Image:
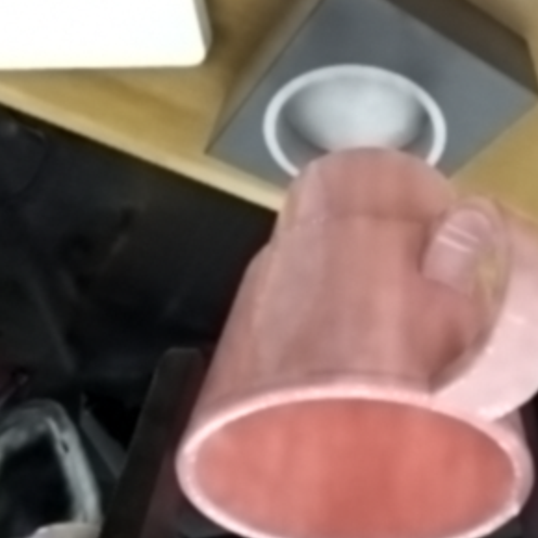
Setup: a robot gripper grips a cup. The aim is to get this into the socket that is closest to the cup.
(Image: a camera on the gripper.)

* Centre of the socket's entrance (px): [354, 136]
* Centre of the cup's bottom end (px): [371, 212]
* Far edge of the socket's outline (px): [352, 189]
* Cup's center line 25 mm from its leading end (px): [366, 290]
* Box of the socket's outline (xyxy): [274, 74, 434, 189]
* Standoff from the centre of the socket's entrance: 35 mm
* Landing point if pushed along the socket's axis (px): [375, 122]
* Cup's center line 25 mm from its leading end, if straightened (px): [367, 297]
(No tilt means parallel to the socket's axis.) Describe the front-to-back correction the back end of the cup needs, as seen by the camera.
Leaning away from the camera
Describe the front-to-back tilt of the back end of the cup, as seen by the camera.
Leaning toward the camera
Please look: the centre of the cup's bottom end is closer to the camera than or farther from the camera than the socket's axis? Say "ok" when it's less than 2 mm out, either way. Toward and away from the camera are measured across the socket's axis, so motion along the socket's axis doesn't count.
Closer
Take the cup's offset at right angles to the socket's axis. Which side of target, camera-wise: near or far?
Near.
